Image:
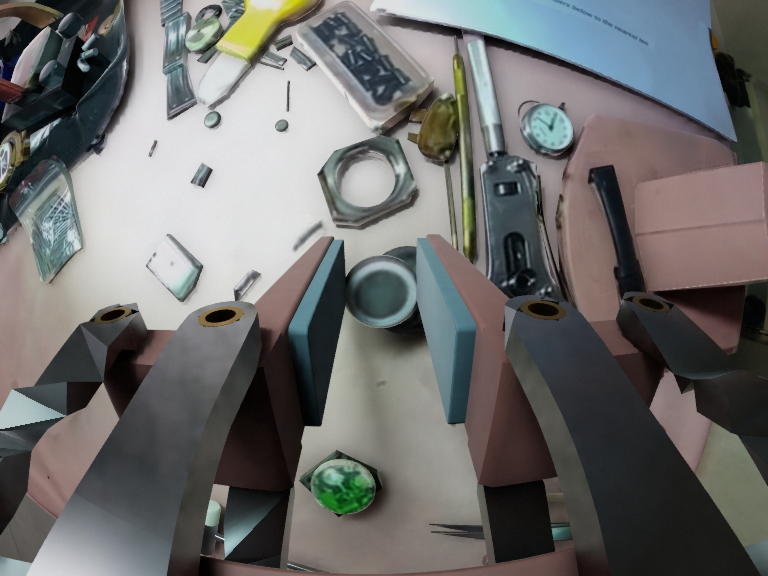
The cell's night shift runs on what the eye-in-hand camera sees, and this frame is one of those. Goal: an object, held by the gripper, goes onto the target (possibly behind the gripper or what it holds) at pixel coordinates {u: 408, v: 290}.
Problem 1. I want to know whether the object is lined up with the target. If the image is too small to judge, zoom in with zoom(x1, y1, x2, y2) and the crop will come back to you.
zoom(270, 170, 510, 410)
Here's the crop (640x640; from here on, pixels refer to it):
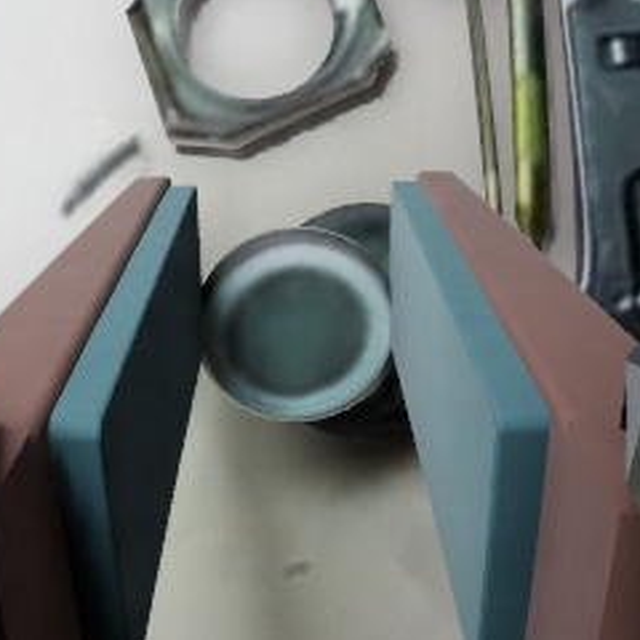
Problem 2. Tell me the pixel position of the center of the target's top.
(369, 322)
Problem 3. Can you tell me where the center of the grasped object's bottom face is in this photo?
(297, 322)
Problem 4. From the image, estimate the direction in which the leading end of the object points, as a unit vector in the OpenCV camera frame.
[-0.02, -0.34, 0.94]
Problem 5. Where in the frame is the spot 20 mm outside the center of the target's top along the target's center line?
(380, 322)
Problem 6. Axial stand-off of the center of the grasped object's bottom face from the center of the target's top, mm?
Can't tell exactly when looking along the axis: about 13 to 27 mm. A look from the side would help.
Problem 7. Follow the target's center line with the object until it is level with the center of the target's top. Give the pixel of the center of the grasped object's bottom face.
(298, 323)
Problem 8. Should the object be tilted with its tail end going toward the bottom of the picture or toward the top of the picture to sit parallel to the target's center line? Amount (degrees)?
Can't tell exactly from this view: somewhere between 38 degrees up and 9 degrees up. A closer look or another angle would help.
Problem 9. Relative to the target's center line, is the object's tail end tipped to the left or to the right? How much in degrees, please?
Hard to tell from this view: somewhere between 8 degrees left and 21 degrees right. A closer look or another angle would help.
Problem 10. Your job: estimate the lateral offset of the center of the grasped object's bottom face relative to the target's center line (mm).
9.7 mm
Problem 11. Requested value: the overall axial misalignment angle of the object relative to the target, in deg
20 degrees
